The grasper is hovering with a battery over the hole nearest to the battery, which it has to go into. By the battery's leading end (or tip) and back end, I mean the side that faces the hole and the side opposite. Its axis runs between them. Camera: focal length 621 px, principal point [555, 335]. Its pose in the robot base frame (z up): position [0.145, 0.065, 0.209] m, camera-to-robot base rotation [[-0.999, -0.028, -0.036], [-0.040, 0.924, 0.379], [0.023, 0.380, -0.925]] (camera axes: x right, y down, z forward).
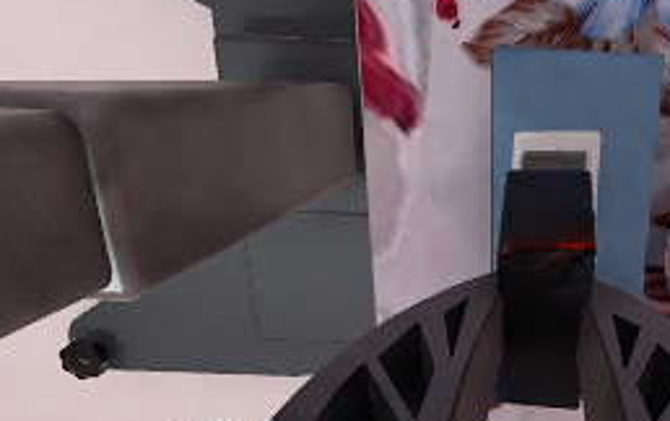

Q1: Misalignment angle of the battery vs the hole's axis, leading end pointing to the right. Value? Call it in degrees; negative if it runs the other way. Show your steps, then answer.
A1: Leading end at [541, 255]
20 mm back along its center line: [540, 317]
If it were straight, that would be at [541, 283]
The difference has a component of 2.2 px to the left
At about 5.19 px/mm, that's 2.2 / 5.19 = 0.4 mm
Its back end leans asin(0.4 / 20) = 1° that way, so its leading end points to the right
Answer: 1
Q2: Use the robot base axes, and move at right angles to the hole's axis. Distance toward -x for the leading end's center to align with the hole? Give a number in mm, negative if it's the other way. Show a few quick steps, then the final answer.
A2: Move to the right ≈ 2.3 mm, along [-1.00, -0.04, 0.00]
Move toward the bottom of the picture ≈ 4.3 mm, along [-0.04, 1.00, 0.00]
x: 2.3 × -1.0 + 4.3 × -0.04 = -2.5 mm
Answer: 2.5
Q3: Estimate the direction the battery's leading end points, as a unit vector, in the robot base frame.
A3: [-0.01, -0.37, -0.93]
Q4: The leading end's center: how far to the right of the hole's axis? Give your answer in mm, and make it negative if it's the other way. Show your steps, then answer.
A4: Leading end at [541, 255], hole at [549, 233]
Gap along the axis ≈ 40.3 mm
Pushed straight in, it lands at [541, 217]
Its miss has a component of 8.2 px to the left
Scale that way ≈ 3.57 px/mm
Offset = 8.2 / 3.57 = 2.3 mm
Answer: -2.3
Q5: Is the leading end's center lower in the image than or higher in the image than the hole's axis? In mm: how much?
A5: 4.3 mm higher
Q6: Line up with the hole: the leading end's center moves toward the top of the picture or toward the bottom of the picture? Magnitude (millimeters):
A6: 4.3 mm down
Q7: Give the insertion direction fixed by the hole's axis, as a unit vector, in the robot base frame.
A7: [0.00, 0.00, -1.00]
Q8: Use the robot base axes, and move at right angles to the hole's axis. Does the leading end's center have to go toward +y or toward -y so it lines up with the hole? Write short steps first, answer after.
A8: Move to the right ≈ 2.3 mm, along [-1.00, -0.04, 0.00]
Move toward the bottom of the picture ≈ 4.3 mm, along [-0.04, 1.00, 0.00]
y: 2.3 × -0.04 + 4.3 × 1.0 = 4.2 mm
Answer: +y
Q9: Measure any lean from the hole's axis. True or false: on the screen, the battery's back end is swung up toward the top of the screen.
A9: False
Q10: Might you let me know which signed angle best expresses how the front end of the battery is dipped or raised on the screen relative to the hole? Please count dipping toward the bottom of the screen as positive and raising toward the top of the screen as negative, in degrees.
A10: -22°
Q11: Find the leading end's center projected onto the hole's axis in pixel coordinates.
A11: [552, 274]
